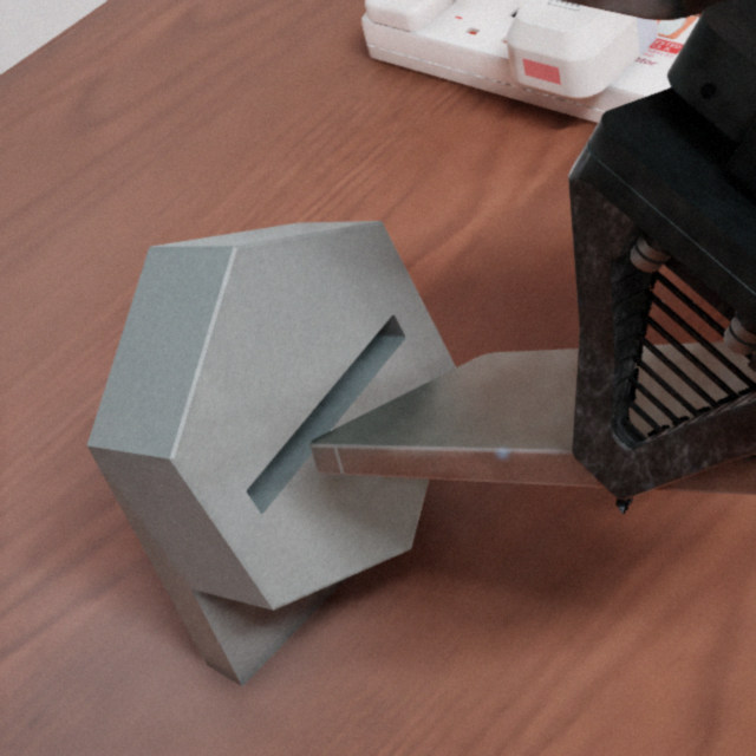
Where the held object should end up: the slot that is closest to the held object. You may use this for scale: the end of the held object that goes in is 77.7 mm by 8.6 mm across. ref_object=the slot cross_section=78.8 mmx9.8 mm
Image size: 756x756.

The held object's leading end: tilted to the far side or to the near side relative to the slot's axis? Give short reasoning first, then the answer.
If it were straight, the held object would be seen about 49° from end-on
It's seen about 44° from end-on
Its back end leans 49 - 44 = 5° to the near side, so its leading end points to the far side
Answer: Far side

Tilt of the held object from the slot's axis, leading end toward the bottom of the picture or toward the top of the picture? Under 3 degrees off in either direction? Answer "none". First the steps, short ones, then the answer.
Leading end at x=403, y=409
50 mm back along its center line: x=535, y=408
If it were straight, that would be at x=546, y=423
The difference has a component of 13.9 px toward the top of the picture
At about 3.82 px/mm, that's 13.9 / 3.82 = 3.6 mm
Its back end leans asin(3.6 / 50) = 4° that way, so its leading end points toward the bottom of the picture
Answer: Down

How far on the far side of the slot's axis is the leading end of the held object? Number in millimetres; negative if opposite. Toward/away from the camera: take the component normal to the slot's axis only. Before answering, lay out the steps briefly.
Leading end at x=403, y=409, slot at x=330, y=409
Gap along the axis ≈ 26.1 mm
Pushed straight in, it lands at x=338, y=402
Its miss has a component of 6.9 px to the far side
Scale that way ≈ 2.31 px/mm
Offset = 6.9 / 2.31 = 3.0 mm
Answer: 3.0

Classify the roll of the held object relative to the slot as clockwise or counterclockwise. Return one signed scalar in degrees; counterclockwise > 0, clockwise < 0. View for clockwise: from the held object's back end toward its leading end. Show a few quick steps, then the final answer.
Across its leading end, its midline runs from x=399, y=395 to x=407, y=423
Matched to the slot, that would run from x=396, y=398 to x=410, y=420
So it's rolled about 22° clockwise
Answer: -22

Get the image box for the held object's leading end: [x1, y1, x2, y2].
[305, 353, 489, 472]

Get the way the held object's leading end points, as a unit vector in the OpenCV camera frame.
[-0.68, 0.02, 0.74]

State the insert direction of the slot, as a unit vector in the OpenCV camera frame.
[-0.74, -0.06, 0.67]

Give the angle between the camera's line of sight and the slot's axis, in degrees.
46 degrees

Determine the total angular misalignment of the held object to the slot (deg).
7 degrees
